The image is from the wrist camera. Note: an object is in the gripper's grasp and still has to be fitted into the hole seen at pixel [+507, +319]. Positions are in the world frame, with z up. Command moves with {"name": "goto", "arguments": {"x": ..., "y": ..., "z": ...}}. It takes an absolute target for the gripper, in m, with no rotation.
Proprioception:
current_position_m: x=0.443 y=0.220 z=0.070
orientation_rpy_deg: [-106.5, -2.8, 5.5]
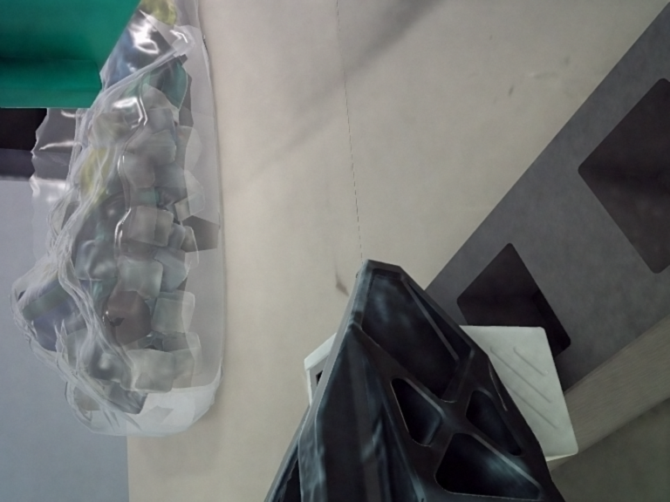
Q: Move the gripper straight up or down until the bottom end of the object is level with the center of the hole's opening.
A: {"name": "goto", "arguments": {"x": 0.443, "y": 0.220, "z": 0.066}}
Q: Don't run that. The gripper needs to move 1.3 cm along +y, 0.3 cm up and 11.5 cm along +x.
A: {"name": "goto", "arguments": {"x": 0.558, "y": 0.233, "z": 0.073}}
